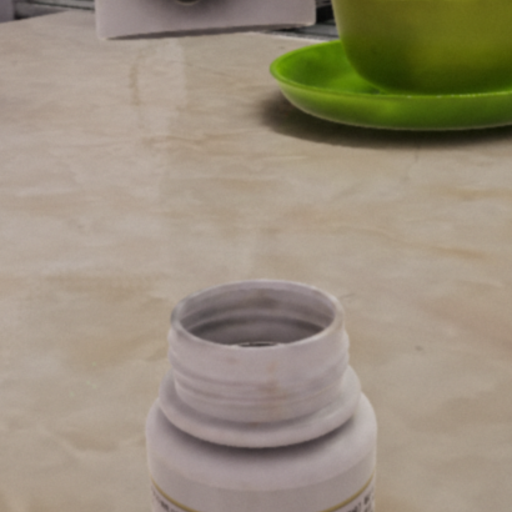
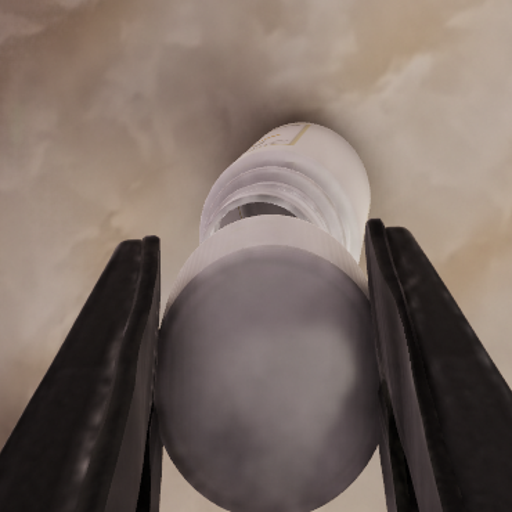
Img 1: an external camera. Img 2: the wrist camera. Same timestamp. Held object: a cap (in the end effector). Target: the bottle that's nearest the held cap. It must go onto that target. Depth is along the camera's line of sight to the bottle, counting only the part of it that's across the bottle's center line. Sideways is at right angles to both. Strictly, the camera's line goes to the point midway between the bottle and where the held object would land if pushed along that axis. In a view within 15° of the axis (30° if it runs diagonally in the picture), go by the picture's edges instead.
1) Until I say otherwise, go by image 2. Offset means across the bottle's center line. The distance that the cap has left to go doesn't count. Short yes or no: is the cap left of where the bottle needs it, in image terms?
No

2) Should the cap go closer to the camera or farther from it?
Farther

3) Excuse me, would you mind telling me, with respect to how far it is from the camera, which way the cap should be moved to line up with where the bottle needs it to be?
Farther from the camera

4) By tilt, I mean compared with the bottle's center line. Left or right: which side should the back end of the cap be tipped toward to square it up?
Left

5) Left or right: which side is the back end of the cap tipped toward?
Right
